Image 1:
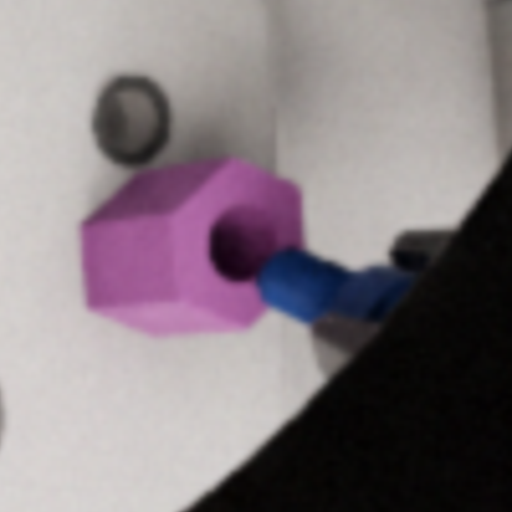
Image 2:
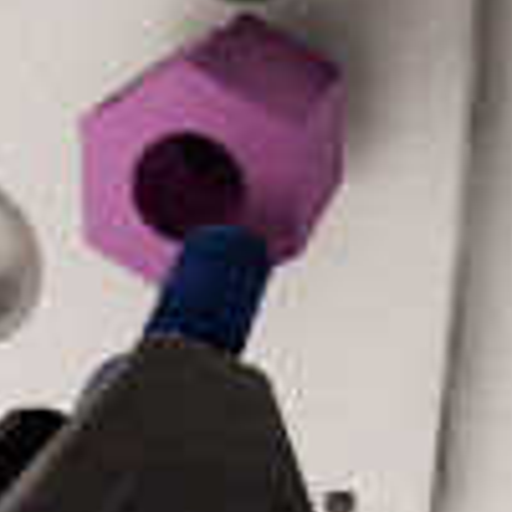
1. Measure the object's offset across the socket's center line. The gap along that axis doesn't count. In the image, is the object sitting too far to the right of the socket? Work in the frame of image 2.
Yes
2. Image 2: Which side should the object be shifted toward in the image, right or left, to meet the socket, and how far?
Left, 4.2 mm
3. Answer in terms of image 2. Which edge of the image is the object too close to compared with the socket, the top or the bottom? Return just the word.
bottom
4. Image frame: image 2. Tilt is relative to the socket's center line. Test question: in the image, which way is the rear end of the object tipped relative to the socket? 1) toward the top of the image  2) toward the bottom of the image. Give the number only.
2
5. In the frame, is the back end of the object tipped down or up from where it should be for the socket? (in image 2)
down
